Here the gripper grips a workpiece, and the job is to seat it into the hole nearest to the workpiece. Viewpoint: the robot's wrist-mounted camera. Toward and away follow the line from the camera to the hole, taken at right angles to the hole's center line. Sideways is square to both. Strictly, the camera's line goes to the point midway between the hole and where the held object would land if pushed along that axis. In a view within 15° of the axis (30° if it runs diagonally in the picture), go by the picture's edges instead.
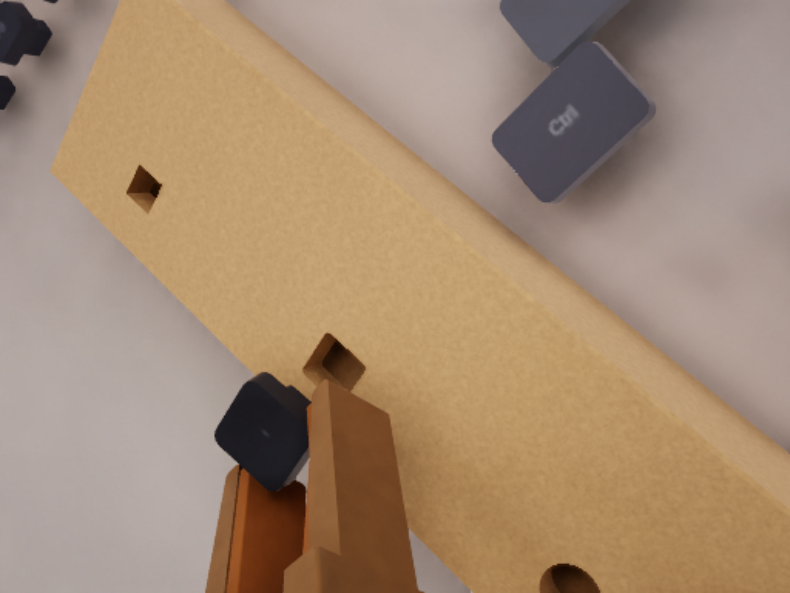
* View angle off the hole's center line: 35°
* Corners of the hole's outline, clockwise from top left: [327, 330], [367, 367], [339, 408], [300, 371]
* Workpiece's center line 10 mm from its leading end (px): [266, 433]
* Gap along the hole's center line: 0.0115 m
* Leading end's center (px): [296, 415]
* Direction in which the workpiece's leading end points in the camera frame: [0.39, -0.18, 0.90]
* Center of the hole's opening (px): [333, 369]

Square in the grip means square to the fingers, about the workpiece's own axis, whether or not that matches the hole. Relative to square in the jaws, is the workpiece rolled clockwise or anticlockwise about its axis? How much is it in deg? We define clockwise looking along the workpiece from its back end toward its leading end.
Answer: 11° anticlockwise

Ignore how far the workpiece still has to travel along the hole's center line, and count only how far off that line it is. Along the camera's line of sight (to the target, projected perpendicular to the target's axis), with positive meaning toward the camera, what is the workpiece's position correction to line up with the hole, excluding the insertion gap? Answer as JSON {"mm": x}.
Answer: {"mm": 3.4}

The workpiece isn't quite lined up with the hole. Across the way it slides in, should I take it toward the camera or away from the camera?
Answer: toward

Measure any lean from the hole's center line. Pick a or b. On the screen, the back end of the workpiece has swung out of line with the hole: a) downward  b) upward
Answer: a
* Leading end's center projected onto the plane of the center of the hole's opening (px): [330, 399]
